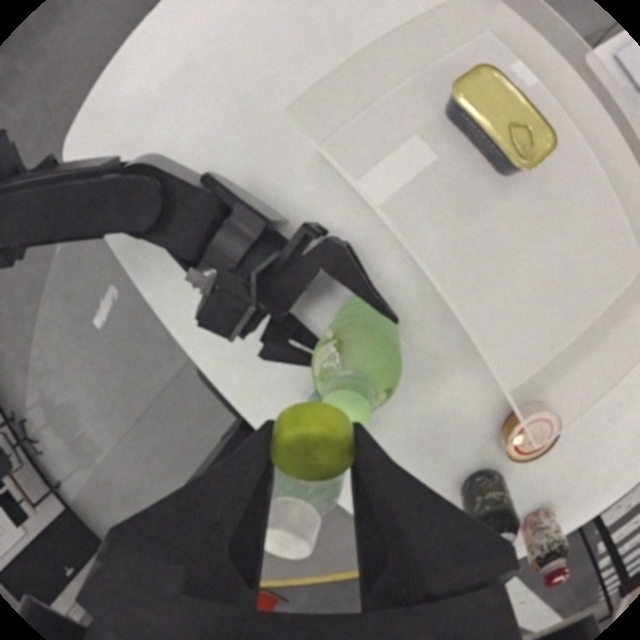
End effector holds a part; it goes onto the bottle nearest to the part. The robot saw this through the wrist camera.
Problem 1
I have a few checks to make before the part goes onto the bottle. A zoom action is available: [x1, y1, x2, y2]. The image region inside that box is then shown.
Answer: [230, 280, 430, 480]
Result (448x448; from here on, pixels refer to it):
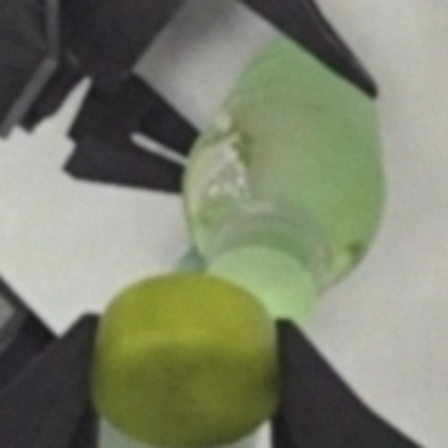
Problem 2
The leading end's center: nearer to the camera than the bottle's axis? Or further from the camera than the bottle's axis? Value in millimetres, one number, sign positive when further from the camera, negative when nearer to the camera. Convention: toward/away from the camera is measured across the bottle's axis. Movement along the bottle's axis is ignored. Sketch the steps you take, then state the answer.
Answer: Leading end at (187, 340), bottle at (259, 295)
Gap along the axis ≈ 35.8 mm
Pushed straight on, it lands at (225, 240)
Its miss has a component of 43.0 px nearer to the camera
Scale that way ≈ 3.8 px/mm
Offset = 43.0 / 3.8 = 11.3 mm
Final answer: -11.3
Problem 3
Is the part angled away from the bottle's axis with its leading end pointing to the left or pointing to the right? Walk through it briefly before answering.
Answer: Leading end at (187, 340)
10 mm back along its center line: (184, 384)
If it were straight, that would be at (172, 378)
The difference has a component of 13.5 px to the right
At about 6.38 px/mm, that's 13.5 / 6.38 = 2.1 mm
Its tail end leans asin(2.1 / 10) = 12° that way, so its leading end points to the left
Final answer: left
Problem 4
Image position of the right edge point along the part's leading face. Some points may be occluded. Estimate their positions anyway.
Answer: (273, 353)
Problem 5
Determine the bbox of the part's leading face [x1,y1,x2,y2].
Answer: [98, 272, 276, 397]
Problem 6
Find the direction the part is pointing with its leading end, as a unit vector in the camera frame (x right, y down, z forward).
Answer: [0.02, -0.38, 0.92]
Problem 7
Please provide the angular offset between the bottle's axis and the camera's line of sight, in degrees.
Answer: 35
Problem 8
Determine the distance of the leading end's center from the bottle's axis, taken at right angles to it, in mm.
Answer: 15.6
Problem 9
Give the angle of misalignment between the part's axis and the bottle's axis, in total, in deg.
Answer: 13
